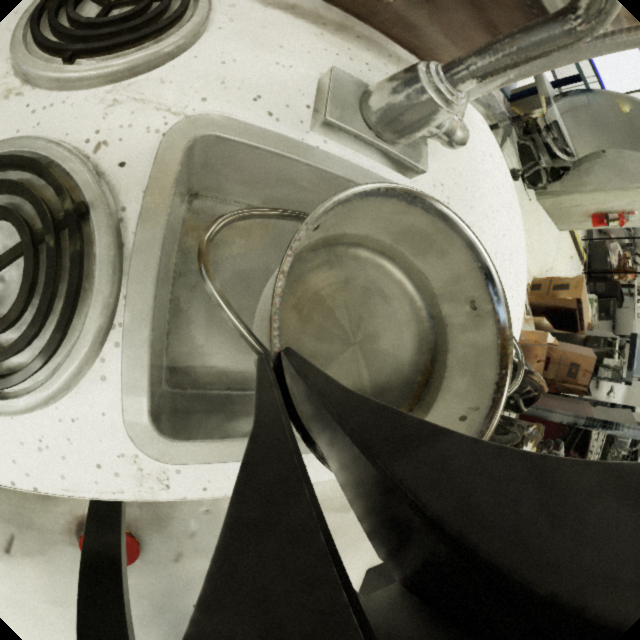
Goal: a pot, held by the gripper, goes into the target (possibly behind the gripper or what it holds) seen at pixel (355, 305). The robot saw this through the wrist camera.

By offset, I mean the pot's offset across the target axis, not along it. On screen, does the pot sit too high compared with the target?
No

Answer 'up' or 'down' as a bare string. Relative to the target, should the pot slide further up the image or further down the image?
up

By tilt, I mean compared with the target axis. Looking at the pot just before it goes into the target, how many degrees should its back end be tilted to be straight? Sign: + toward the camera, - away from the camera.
-8°

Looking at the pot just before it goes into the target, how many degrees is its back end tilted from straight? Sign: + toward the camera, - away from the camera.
+8°

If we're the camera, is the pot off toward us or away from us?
toward us

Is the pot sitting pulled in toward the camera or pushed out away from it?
Pulled in toward the camera, 7 mm.

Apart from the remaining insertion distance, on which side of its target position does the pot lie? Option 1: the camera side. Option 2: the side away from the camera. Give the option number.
1

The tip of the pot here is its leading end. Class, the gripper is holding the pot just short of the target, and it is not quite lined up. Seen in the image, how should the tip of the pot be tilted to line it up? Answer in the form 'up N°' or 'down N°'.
up 11°
